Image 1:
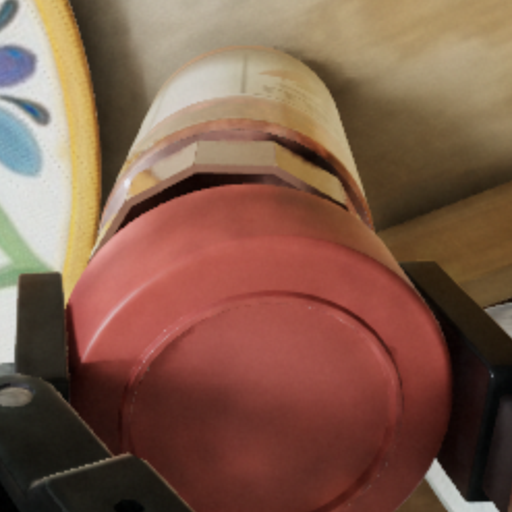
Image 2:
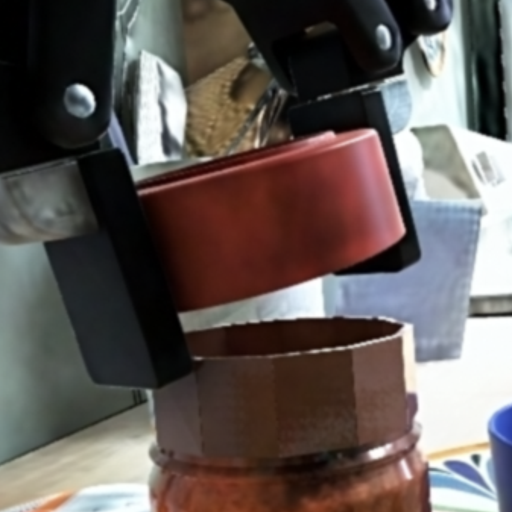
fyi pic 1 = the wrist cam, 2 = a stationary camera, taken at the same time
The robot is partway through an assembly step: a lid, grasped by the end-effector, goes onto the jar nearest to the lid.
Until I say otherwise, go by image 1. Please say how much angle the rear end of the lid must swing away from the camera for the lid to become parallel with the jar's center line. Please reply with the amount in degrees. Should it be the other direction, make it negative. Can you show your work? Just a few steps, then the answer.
Leading end at [234, 352]
20 mm back along its center line: [261, 420]
If it were straight, that would be at [233, 413]
The difference has a component of 6.2 px away from the camera
At about 6.3 px/mm, that's 6.2 / 6.3 = 1.0 mm
Its rear end leans asin(1.0 / 20) = 3° that way, so its leading end points towards the camera
=> -3
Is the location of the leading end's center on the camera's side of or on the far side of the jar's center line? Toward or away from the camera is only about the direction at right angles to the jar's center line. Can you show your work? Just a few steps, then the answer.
Image 1: leading end at [234, 352], jar at [229, 303]
Image 2: leading end at [257, 267], jar at [278, 333]
Let g be the gap along the axis, d the offset away from image 1's camera, and s the offset to the right in image 1
s ≈ 0.9 mm
In image 1 it looks 7.7 mm out along the axis: 0.39 g + 0.92 d - 0.01 s = 7.7
In image 2 it looks 12.7 mm out along the axis: 0.99 g + 0.1 d - 0.09 s = 12.7
Solving: g = 12.6 mm, d = 3.0 mm
=> far side
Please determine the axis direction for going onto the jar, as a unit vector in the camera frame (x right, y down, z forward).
[0.20, -0.35, 0.92]
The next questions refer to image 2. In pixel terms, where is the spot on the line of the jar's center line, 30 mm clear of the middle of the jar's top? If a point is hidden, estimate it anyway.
[264, 171]
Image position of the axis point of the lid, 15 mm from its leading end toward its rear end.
[235, 189]
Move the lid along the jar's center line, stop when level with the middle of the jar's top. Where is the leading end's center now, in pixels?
[263, 333]
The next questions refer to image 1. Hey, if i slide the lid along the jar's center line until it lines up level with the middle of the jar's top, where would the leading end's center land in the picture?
[234, 320]
